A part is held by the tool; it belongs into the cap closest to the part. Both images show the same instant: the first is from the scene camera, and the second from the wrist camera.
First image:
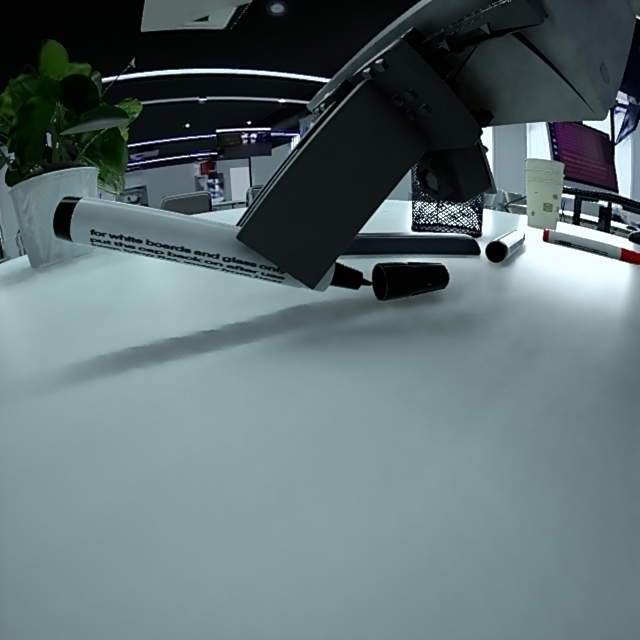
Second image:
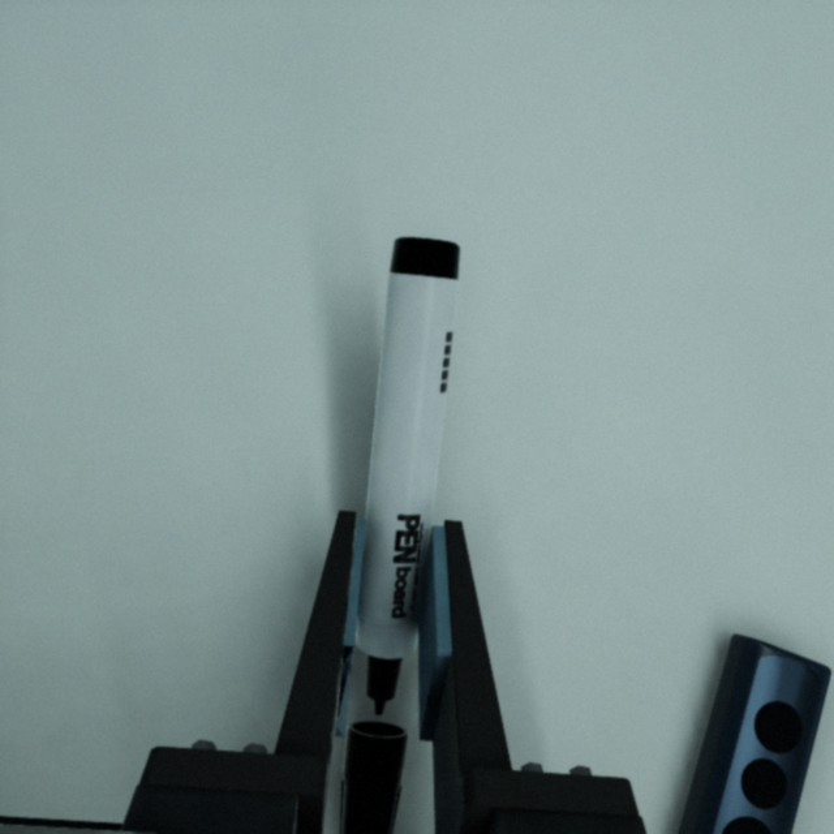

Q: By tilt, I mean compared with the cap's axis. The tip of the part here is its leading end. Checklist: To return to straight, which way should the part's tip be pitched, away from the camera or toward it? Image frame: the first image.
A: The tip should be pitched 9° toward the camera.

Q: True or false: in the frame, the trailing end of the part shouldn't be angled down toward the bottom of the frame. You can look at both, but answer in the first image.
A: False

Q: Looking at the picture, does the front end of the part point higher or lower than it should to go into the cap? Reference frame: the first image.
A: lower

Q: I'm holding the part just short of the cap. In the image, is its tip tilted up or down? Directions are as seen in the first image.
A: Down
